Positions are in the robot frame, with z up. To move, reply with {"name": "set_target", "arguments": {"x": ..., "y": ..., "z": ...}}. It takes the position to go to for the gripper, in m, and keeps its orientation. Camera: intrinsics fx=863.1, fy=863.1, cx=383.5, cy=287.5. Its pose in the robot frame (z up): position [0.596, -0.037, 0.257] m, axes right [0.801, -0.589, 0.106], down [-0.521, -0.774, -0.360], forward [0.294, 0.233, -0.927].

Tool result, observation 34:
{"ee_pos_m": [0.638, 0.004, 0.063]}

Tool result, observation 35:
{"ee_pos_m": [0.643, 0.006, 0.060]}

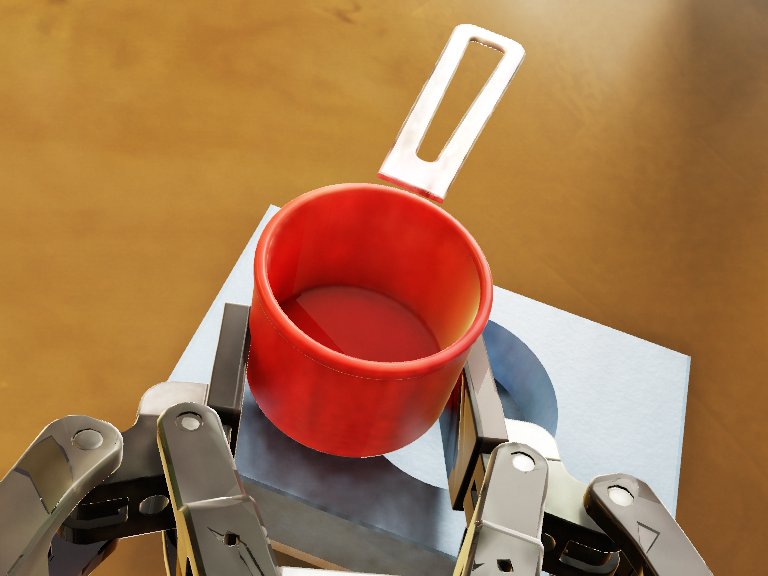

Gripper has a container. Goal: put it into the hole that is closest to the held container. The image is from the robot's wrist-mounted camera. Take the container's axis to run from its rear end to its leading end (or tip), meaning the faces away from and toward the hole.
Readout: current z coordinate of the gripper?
0.060 m
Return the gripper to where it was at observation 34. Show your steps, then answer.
Now at [0.643, 0.006, 0.060]
Move by [-0.005, -0.002, 0.003]
x: 0.643 - 0.005 = 0.638
y: 0.006 - 0.002 = 0.004
z: 0.060 + 0.003 = 0.063
Answer: {"name": "set_target", "arguments": {"x": 0.638, "y": 0.004, "z": 0.063}}
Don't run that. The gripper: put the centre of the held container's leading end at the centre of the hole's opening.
{"name": "set_target", "arguments": {"x": 0.665, "y": -0.013, "z": 0.044}}
